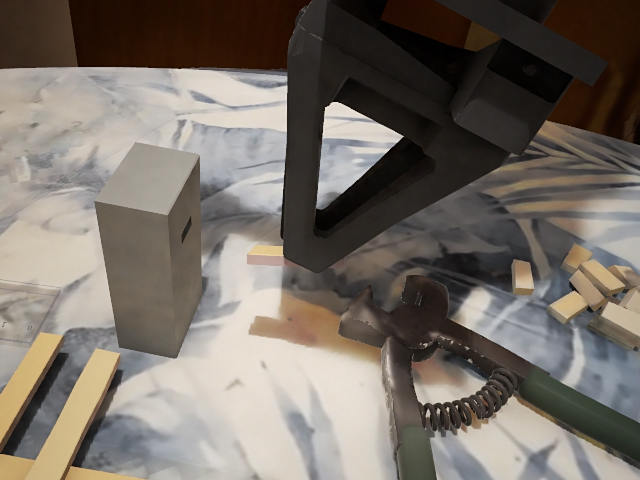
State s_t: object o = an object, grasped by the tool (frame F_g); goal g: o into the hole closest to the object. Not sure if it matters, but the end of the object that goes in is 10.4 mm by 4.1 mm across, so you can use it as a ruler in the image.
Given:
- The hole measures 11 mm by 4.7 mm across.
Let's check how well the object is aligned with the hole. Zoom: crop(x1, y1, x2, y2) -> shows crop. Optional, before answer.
crop(130, 120, 300, 290)
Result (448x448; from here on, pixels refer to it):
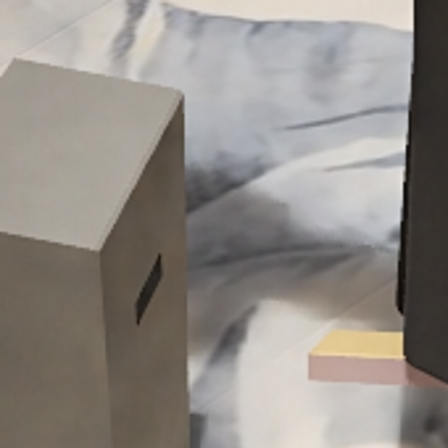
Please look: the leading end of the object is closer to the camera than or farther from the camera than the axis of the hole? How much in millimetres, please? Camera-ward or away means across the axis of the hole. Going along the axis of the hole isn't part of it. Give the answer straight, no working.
farther, 4.8 mm
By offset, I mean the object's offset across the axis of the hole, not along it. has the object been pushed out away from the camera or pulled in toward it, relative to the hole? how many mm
pushed out away from the camera, 4.8 mm
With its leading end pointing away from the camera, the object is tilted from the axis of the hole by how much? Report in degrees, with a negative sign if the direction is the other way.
+4.3
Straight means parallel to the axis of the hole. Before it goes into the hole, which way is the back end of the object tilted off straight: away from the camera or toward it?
The back end is tilted 4.3° toward the camera.
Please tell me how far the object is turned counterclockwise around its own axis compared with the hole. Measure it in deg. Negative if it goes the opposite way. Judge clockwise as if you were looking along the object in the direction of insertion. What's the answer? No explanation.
-24.0
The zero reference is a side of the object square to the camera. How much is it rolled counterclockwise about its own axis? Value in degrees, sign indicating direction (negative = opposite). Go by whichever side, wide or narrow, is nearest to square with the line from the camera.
+19.5
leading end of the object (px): (315, 353)
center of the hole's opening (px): (149, 288)
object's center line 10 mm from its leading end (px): (388, 357)
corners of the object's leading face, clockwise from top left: (323, 328), (324, 355), (307, 380), (307, 351)
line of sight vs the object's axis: 77.7°
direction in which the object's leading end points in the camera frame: [-0.99, -0.04, 0.10]
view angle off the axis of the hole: 75.8°
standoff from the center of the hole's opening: 22.9 mm
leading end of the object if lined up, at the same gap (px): (317, 321)
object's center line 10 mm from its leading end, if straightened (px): (387, 368)
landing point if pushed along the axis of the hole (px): (151, 321)
